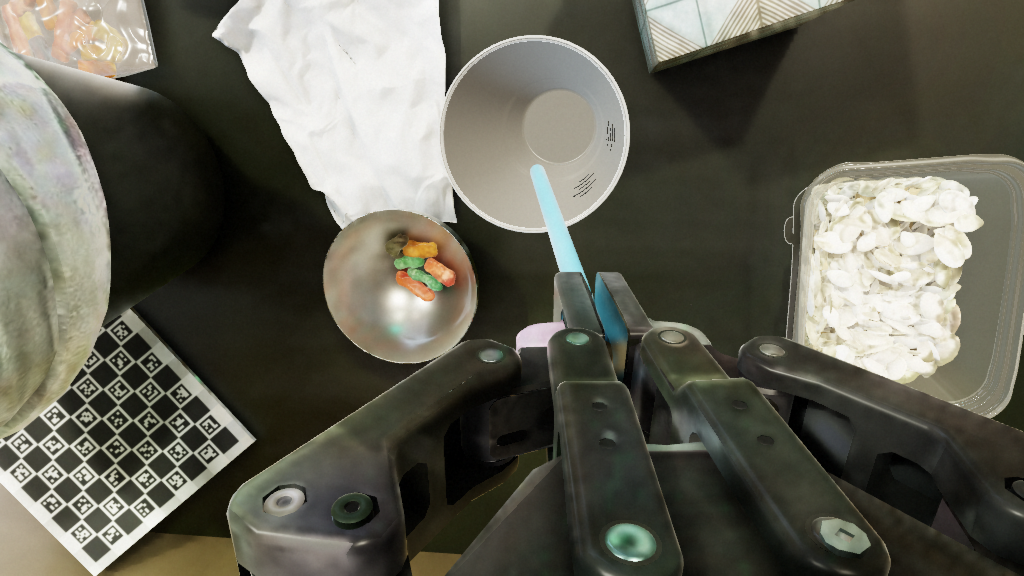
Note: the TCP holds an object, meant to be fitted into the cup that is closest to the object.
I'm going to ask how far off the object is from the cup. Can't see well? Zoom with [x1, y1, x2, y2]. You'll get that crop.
[350, 0, 810, 460]
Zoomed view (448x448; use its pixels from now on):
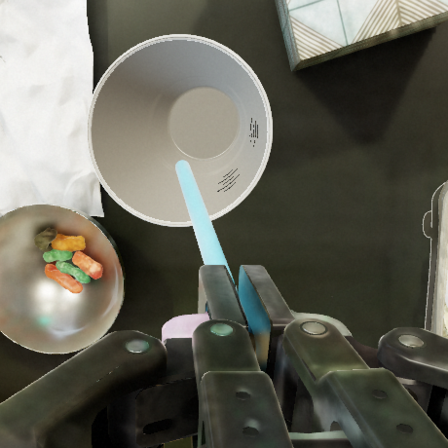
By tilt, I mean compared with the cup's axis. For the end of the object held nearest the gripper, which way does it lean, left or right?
right
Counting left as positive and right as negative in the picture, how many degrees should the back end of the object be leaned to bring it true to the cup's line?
12°
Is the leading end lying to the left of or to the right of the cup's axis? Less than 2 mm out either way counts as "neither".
right
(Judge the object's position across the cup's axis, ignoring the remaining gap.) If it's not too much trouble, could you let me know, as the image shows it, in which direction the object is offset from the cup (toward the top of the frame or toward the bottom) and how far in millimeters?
Toward the bottom of the frame, 14.5 mm
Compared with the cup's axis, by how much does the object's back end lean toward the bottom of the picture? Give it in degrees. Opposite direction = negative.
11
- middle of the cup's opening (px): (176, 134)
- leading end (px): (182, 166)
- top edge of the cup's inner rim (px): (177, 37)
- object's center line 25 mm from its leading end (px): (187, 181)
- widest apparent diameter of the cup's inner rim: 184 px
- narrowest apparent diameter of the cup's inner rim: 178 px
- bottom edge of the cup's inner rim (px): (175, 223)
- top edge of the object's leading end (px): (182, 159)
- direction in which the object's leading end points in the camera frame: [-0.06, -0.45, 0.89]
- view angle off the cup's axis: 8°
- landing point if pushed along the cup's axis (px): (186, 163)
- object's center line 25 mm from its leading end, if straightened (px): (175, 171)
